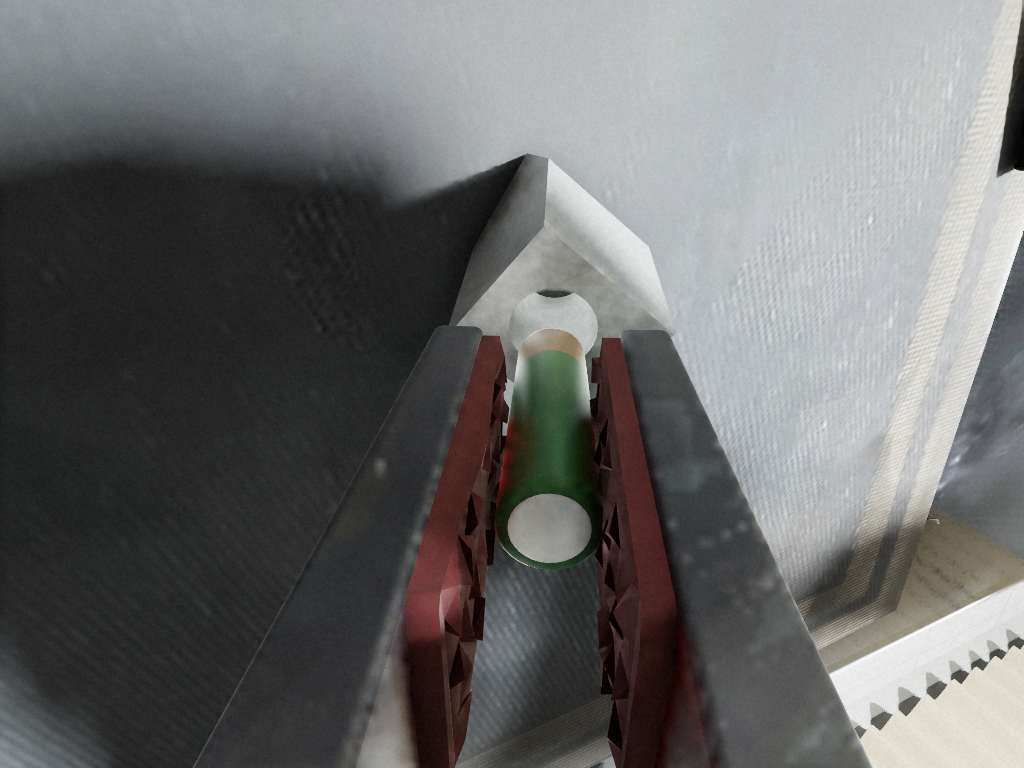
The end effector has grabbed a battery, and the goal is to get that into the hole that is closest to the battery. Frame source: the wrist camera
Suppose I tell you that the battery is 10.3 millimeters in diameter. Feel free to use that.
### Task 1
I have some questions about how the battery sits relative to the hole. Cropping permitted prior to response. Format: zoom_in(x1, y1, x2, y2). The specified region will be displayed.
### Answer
zoom_in(380, 180, 740, 540)
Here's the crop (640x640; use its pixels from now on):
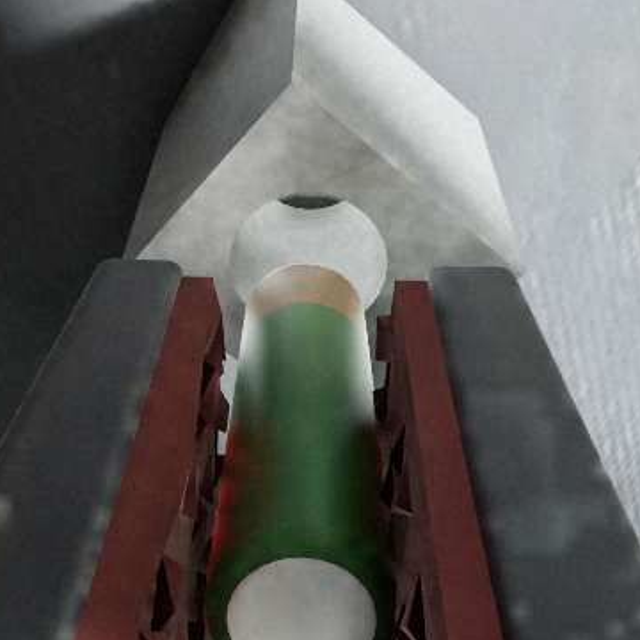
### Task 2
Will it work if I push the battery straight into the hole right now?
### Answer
No. Tilt the battery's rear end 9.7° to the far side, pivoting on its leading end. Shift the battery 2.2 mm to the near side. Then push it straight in.
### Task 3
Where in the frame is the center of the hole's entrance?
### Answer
[307, 265]
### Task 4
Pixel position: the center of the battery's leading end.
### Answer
[304, 312]
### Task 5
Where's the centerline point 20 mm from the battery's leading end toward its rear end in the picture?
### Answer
[303, 412]
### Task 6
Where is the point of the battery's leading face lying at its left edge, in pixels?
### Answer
[248, 311]
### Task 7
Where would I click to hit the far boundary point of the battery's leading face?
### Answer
[303, 364]
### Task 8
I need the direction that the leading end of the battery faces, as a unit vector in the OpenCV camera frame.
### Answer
[0.06, -0.40, 0.91]
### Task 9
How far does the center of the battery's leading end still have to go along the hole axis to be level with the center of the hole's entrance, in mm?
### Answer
4.7 mm
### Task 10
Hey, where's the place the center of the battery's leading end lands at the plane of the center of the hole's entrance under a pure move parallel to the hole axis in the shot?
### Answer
[305, 286]
